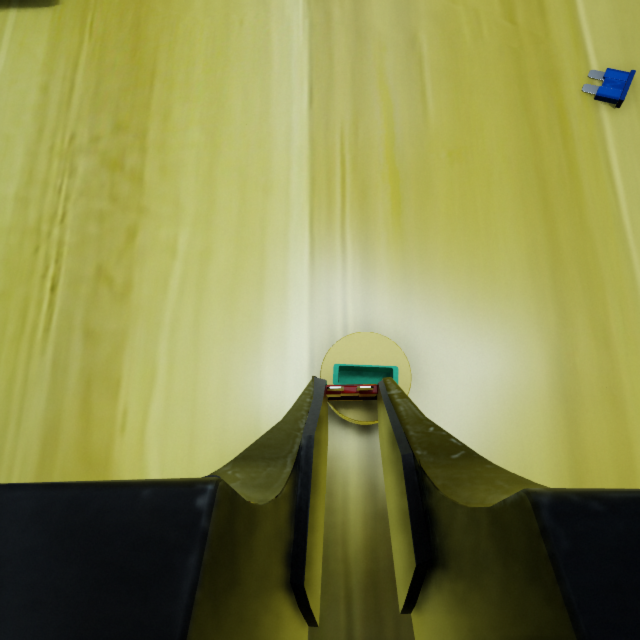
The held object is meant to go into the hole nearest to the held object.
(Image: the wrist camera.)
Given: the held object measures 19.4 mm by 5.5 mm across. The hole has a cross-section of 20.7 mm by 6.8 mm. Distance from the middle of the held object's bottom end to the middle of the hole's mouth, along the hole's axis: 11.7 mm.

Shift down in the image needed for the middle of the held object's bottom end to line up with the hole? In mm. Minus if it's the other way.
-7.9
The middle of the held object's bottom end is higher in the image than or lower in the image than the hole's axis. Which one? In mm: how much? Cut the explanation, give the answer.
Lower, 7.9 mm
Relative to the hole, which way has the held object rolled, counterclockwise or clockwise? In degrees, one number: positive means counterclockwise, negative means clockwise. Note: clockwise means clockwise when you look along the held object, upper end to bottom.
3.5
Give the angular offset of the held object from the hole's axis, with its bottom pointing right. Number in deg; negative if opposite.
-0.7
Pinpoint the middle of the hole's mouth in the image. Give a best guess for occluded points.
(365, 375)
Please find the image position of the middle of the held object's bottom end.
(349, 392)
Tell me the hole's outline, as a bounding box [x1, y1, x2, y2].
[337, 365, 393, 385]
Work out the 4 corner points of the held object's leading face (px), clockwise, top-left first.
(321, 385), (376, 384), (377, 400), (322, 401)
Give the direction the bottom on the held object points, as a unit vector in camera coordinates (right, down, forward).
[0.05, 0.25, 0.97]
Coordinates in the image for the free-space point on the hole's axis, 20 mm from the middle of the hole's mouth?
(367, 366)
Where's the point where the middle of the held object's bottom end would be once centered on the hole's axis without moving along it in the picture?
(366, 370)
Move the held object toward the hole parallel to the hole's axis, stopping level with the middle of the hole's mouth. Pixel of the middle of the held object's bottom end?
(349, 396)
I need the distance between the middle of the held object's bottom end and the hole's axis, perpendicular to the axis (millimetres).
10.0 mm
